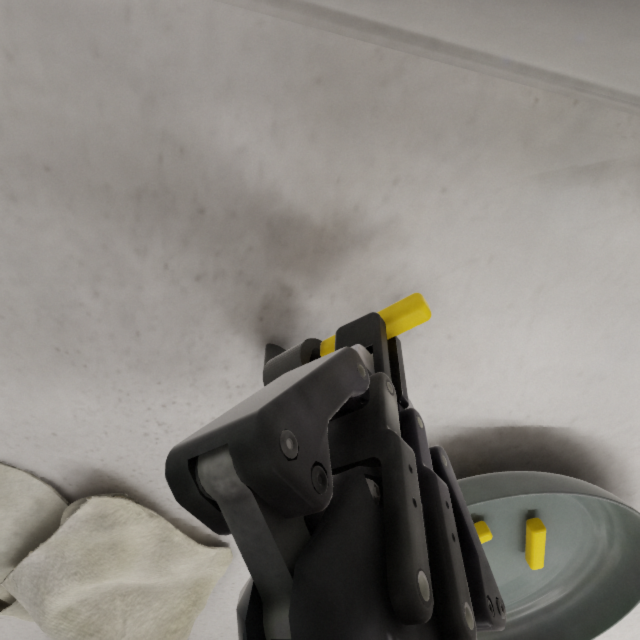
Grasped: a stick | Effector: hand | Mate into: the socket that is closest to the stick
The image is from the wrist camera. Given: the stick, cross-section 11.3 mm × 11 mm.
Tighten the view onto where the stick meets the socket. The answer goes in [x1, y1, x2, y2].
[290, 290, 400, 400]
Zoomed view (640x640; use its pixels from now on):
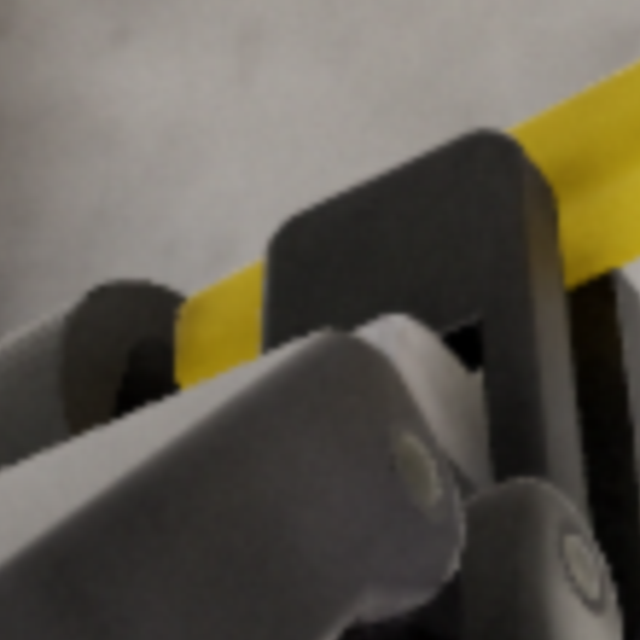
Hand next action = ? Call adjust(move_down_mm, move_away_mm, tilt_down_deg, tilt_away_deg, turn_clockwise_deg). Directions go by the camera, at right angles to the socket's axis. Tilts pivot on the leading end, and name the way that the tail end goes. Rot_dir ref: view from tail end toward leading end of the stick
adjust(2.6, -2.5, 0, -14, 0)
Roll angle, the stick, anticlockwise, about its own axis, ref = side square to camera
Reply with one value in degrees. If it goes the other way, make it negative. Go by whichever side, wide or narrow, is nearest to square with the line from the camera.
35
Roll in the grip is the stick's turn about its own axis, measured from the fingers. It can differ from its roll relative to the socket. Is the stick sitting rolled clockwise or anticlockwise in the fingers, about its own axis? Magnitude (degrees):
Clockwise, 3°
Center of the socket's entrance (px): (178, 428)
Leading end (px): (200, 382)
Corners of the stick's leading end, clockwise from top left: (166, 300), (236, 379), (234, 465), (160, 384)
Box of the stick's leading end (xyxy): [160, 300, 236, 465]
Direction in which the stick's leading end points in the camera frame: [-0.82, 0.45, 0.36]
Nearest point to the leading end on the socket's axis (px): (197, 419)
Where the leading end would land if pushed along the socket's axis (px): (182, 391)
